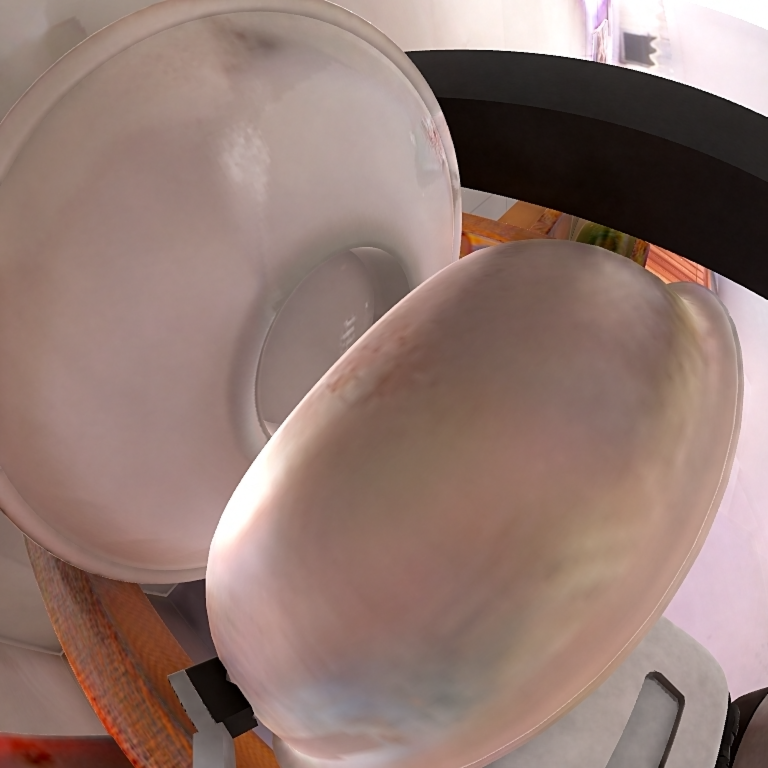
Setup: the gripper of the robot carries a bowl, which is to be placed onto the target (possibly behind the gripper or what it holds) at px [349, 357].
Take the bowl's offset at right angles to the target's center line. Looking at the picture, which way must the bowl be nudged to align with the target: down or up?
Up

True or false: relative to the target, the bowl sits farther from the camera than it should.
False

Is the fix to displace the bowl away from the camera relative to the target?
Yes

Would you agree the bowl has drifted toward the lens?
Yes

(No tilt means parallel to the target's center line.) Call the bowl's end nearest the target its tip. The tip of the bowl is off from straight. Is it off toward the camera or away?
toward

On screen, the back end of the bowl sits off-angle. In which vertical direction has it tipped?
Down
